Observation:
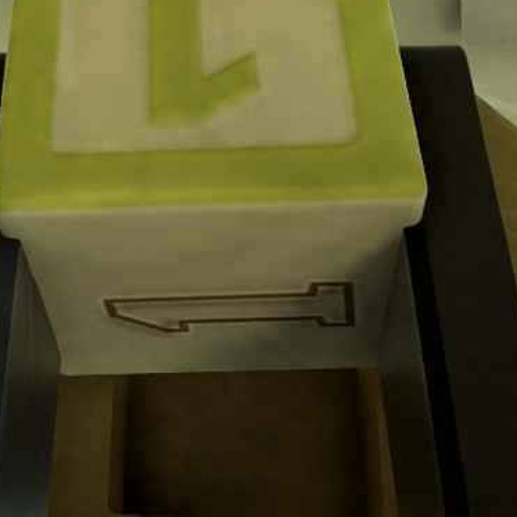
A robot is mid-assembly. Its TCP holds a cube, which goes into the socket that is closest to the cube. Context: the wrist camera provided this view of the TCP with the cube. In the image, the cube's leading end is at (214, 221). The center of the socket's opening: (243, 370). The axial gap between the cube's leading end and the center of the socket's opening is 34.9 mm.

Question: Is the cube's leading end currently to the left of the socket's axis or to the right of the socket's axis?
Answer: left
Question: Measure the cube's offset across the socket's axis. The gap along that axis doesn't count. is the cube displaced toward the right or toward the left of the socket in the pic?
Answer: toward the left
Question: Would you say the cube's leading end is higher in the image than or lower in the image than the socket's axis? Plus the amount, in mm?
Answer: higher, 7.1 mm
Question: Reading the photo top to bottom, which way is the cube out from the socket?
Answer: Toward the top
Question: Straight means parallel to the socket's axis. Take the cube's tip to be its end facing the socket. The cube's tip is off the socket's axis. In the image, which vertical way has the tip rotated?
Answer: Down
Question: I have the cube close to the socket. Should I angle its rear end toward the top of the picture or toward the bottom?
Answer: Bottom
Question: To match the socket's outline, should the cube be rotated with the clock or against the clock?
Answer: with
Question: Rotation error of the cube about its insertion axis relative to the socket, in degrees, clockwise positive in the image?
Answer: -3
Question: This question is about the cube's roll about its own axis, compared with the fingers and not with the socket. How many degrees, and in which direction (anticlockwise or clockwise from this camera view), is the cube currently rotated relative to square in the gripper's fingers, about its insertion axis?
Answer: 2°, anticlockwise
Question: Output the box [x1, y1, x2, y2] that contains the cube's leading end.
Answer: [55, 88, 391, 380]
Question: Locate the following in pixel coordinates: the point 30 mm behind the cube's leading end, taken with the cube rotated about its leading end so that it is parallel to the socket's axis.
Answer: (207, 87)
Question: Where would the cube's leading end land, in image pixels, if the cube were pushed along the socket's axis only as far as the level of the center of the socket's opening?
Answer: (219, 310)
